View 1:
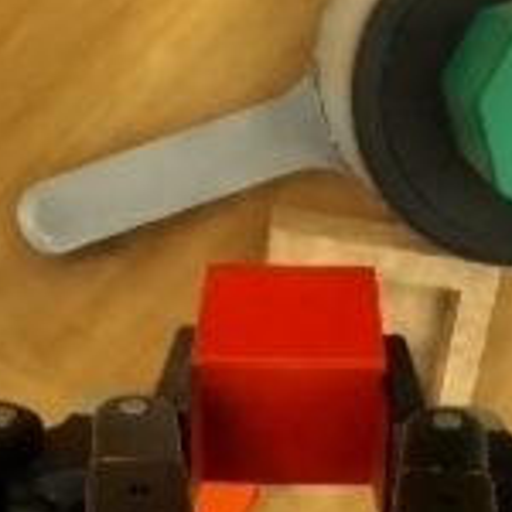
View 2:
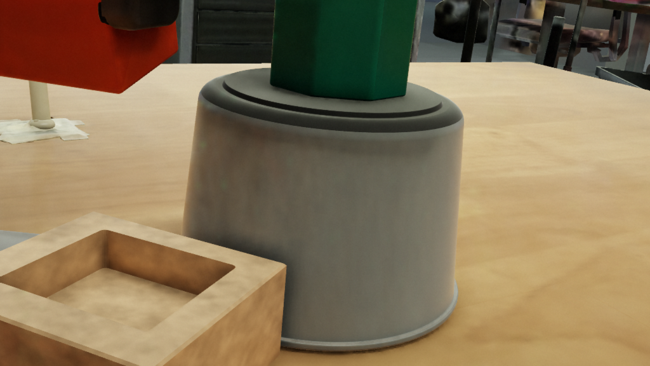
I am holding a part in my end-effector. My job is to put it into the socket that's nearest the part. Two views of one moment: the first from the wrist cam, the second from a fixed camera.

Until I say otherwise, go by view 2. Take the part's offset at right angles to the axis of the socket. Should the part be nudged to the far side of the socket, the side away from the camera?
No
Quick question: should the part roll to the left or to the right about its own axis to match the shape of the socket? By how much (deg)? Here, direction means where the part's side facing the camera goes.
left, 8°
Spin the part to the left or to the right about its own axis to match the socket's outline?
left
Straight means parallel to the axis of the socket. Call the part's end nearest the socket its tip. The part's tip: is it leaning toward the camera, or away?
away
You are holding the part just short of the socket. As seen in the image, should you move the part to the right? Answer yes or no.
Yes
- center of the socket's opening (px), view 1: (374, 343)
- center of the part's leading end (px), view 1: (290, 323)
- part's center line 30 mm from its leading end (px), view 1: (289, 417)
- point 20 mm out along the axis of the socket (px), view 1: (381, 375)
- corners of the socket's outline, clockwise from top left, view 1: (307, 267), (463, 290), (436, 413), (287, 394)
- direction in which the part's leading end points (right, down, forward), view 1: [-0.10, -0.44, 0.89]
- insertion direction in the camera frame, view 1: [-0.12, -0.23, 0.97]
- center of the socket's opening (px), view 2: (122, 272)
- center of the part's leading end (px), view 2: (89, 64)
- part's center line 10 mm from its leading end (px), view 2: (82, 22)
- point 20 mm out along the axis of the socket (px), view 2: (122, 187)
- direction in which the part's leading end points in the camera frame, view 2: [-0.02, 0.86, 0.51]
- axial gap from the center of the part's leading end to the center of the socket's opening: 41 mm
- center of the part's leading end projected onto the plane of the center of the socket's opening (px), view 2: (91, 224)
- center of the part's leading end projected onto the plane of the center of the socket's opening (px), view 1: (291, 264)
